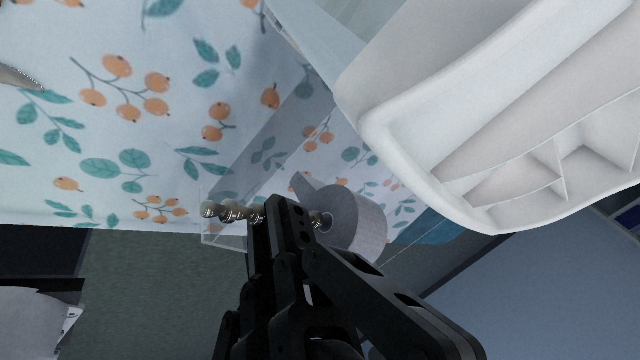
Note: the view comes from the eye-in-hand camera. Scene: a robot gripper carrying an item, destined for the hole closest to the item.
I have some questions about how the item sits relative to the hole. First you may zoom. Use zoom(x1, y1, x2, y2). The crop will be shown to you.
zoom(280, 180, 380, 280)
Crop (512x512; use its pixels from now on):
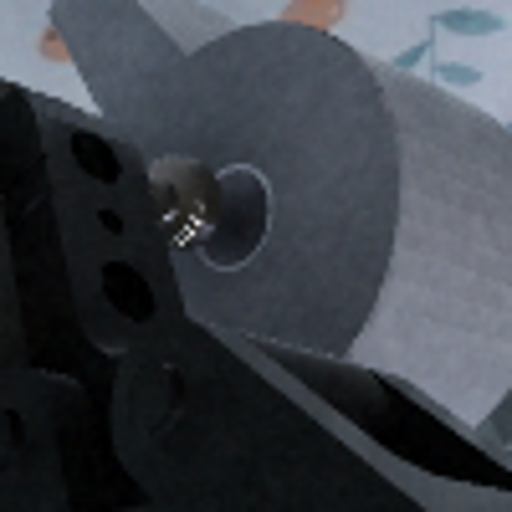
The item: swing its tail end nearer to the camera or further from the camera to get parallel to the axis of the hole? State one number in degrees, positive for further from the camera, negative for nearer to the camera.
+5
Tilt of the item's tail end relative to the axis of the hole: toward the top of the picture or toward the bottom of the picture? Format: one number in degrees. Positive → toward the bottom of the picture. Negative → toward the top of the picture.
+8
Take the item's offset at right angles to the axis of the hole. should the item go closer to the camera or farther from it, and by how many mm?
closer to the camera, 4.2 mm
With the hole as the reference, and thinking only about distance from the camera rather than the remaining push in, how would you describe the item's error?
Further from the camera than the target
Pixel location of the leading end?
[193, 205]
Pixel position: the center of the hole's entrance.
[231, 217]
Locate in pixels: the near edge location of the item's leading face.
[226, 215]
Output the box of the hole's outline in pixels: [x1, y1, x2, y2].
[196, 169, 268, 266]
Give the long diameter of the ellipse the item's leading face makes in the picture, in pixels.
92 px
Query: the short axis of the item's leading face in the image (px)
68 px
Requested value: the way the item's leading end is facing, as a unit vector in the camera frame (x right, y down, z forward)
[0.66, 0.18, 0.73]
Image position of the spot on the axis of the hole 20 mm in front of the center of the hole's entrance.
[120, 181]
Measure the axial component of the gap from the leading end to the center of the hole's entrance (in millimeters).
3.2 mm
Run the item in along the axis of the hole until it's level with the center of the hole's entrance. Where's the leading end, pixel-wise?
[210, 210]
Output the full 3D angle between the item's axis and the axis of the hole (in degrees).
10°
